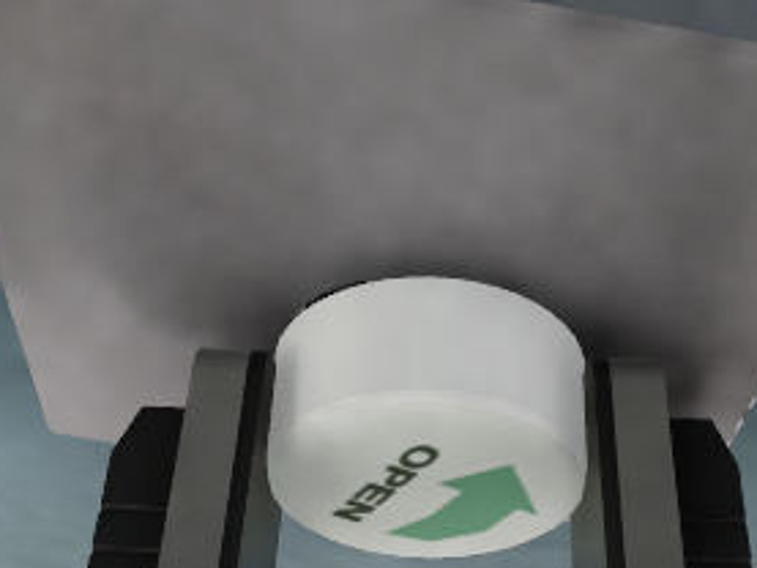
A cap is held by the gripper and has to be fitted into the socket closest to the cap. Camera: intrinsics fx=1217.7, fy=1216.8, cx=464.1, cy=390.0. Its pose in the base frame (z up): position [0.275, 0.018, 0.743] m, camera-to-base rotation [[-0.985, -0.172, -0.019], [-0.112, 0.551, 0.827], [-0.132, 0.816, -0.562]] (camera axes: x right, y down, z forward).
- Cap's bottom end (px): (430, 373)
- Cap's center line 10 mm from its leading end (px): (427, 456)
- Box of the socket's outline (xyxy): [281, 277, 587, 458]
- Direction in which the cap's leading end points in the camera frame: [0.01, -0.83, 0.55]
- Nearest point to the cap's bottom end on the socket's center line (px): (430, 393)
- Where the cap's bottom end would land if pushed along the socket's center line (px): (433, 357)

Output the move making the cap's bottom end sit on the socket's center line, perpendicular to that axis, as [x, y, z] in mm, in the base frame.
[-0.3, 3.7, 0.0]

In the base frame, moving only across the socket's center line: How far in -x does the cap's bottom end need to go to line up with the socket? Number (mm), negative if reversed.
+0.3

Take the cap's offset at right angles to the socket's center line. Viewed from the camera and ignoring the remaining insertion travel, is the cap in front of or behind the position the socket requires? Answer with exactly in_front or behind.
in_front

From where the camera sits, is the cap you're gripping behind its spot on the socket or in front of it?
In front

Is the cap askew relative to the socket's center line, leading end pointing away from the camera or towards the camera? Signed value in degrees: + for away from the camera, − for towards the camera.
0
